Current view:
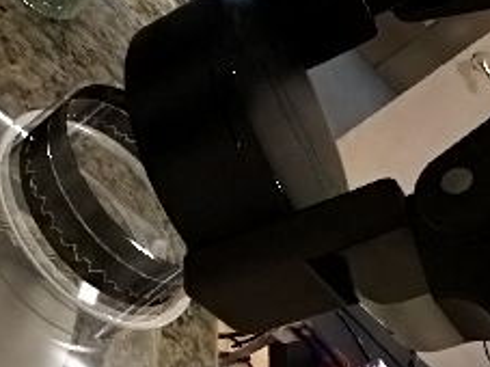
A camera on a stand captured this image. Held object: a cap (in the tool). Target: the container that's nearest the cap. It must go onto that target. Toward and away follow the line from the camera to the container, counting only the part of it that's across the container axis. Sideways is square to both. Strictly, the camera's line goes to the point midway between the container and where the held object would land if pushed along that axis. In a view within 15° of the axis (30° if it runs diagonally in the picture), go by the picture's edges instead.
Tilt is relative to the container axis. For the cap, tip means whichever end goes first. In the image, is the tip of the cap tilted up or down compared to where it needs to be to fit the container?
up
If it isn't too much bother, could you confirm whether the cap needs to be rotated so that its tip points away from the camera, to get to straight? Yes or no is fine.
Yes
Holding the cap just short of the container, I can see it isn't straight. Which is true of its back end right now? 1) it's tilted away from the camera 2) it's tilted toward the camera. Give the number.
1
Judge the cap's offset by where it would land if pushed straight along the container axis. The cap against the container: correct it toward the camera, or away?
away
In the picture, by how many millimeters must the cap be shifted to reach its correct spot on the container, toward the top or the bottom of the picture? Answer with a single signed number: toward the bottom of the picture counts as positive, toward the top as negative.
-3.9 mm
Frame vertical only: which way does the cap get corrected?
Toward the top
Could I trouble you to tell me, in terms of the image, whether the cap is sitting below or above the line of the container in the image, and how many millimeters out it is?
Below, 3.9 mm
